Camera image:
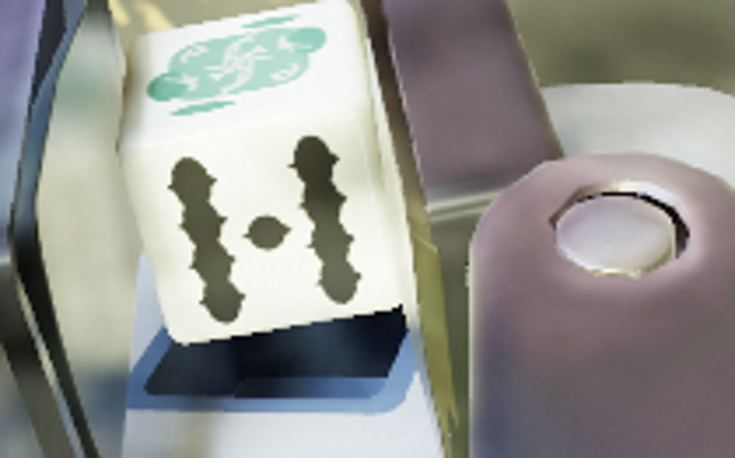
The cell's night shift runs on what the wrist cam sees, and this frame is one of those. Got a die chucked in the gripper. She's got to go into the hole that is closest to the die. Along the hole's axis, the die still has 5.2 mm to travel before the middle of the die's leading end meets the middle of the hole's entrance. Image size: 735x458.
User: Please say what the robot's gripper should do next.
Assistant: Swing the die's tail end 6.7° away from the camera, pivoting on its leading end. Roll it 18.3° clockwise, as seen from its tail end. Move the die 1 mm left. Then push it straight in.
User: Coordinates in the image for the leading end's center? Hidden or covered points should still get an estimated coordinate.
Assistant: [285, 265]
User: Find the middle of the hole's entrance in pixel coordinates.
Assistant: [291, 330]
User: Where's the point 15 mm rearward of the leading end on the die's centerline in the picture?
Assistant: [244, 75]
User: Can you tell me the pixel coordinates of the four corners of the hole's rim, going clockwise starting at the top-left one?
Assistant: [219, 272], [434, 269], [378, 399], [136, 395]
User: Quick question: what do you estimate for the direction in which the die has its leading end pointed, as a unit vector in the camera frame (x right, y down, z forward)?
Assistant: [0.18, 0.83, 0.52]
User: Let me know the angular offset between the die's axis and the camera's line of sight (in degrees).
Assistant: 56.4°
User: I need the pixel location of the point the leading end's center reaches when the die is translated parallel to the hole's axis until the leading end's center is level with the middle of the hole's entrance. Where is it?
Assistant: [298, 330]
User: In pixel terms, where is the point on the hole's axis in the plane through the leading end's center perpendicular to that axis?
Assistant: [278, 265]
